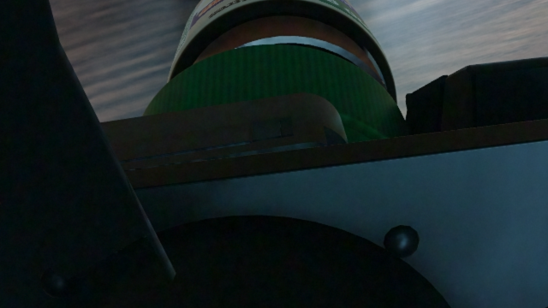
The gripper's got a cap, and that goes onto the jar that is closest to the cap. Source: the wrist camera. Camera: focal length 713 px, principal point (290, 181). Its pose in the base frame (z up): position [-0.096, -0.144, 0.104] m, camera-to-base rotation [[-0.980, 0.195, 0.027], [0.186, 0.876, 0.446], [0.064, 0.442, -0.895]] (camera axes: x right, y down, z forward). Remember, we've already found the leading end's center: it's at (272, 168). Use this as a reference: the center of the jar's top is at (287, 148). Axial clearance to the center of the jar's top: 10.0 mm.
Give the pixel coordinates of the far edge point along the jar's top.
(298, 246)
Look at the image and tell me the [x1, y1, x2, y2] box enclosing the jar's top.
[170, 35, 400, 246]
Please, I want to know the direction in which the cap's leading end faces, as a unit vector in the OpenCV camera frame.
[-0.05, -0.62, 0.78]
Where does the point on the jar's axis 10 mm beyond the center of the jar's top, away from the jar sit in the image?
(289, 165)
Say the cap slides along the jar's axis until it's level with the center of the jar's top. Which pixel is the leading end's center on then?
(271, 151)
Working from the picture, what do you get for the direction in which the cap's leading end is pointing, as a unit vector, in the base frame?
[-0.06, -0.21, -0.98]
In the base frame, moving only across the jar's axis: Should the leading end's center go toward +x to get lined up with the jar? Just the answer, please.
No
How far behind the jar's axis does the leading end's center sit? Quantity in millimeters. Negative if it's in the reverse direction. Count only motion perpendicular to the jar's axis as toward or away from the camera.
+0.3
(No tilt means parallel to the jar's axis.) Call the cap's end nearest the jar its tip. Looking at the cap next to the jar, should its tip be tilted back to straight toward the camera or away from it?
Its tip should be tilted back away from the camera.
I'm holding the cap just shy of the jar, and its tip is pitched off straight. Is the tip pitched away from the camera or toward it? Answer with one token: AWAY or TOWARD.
TOWARD
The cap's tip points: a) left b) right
b
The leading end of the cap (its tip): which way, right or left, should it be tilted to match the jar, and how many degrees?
Left, 2.3°
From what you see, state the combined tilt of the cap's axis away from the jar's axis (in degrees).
12.4°
